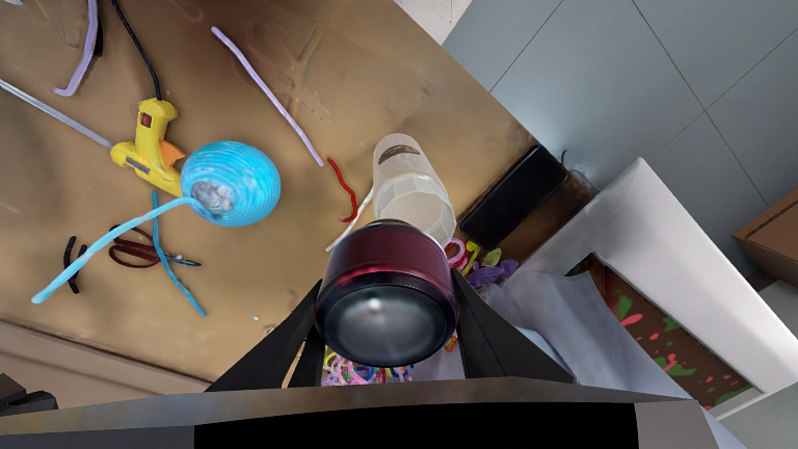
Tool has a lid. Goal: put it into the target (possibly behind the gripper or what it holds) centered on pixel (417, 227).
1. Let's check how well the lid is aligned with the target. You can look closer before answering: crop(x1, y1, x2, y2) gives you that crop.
crop(300, 130, 550, 380)
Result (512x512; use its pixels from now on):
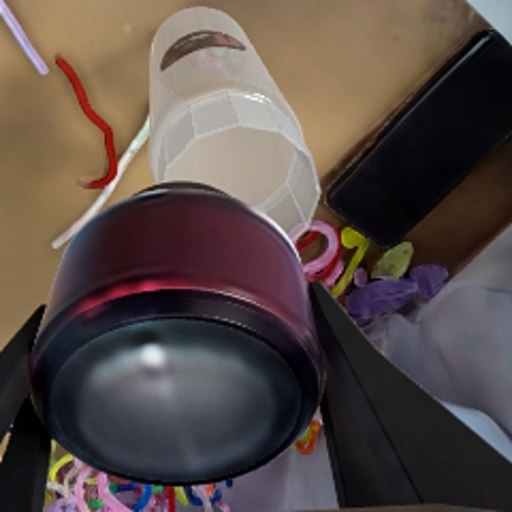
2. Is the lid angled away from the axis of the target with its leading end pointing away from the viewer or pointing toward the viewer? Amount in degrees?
Toward, 2 deg
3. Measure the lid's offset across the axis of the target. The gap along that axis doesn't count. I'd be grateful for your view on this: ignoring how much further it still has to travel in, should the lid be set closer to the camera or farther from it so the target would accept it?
farther
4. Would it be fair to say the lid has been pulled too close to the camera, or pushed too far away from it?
pulled
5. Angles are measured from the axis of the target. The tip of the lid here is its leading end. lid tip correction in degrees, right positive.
-5
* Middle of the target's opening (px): [240, 198]
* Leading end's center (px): [183, 239]
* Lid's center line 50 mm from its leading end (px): [178, 358]
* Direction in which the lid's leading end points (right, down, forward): [-0.01, -0.52, 0.86]
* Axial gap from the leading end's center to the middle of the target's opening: 32.5 mm
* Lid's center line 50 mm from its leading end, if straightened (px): [193, 350]
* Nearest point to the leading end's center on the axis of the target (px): [253, 246]
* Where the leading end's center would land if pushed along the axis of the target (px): [178, 192]
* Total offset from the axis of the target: 23.5 mm
